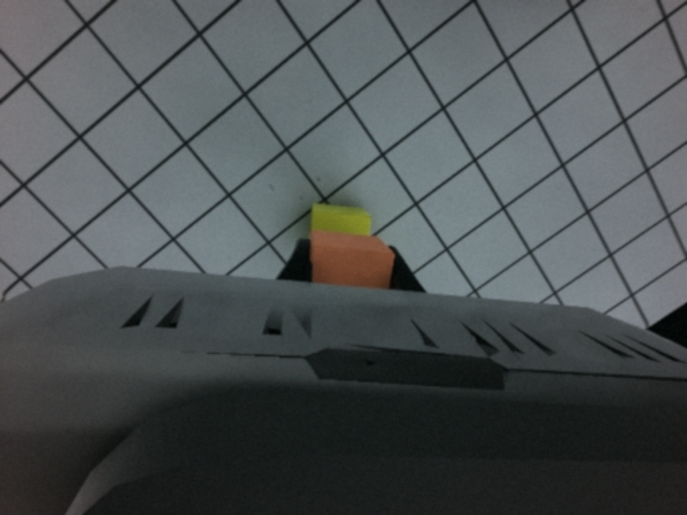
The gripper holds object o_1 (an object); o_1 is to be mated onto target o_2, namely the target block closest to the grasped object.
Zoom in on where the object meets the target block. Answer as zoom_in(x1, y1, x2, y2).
zoom_in(250, 170, 410, 330)
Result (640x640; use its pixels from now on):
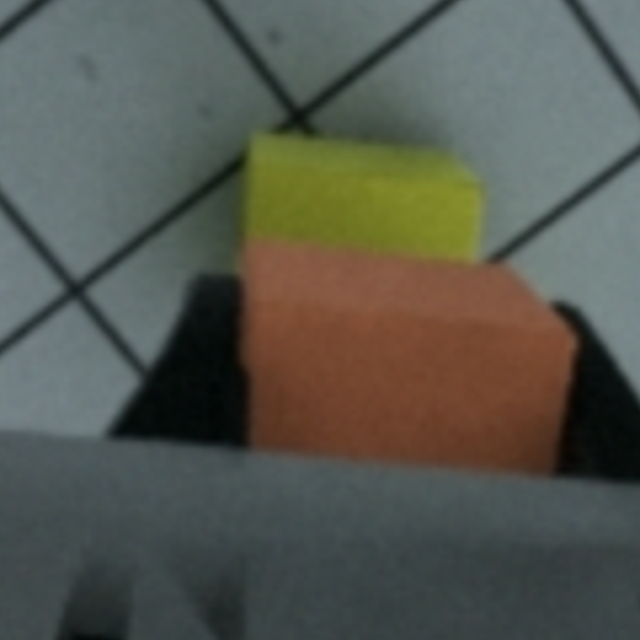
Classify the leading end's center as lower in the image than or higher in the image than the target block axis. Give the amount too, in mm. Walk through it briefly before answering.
Leading end at (363, 379), target block at (355, 292)
Gap along the axis ≈ 26.0 mm
Pushed straight on, it lands at (350, 327)
Its miss has a component of 35.7 px down in the image
Scale that way ≈ 6.79 px/mm
Offset = 35.7 / 6.79 = 5.3 mm
So: 5.3 mm lower
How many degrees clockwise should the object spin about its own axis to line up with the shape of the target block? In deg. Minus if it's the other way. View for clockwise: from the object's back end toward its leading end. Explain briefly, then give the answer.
Across its leading end, its midline runs from (228, 366) to (495, 392)
Matched to the target block, that would run from (228, 369) to (495, 389)
So it's rolled about 1° clockwise
So: -1
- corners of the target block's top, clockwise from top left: (246, 160), (487, 183), (457, 416), (226, 398)
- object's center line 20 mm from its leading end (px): (381, 429)
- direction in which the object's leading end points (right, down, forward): [-0.11, -0.27, 0.96]
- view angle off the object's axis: 18 degrees
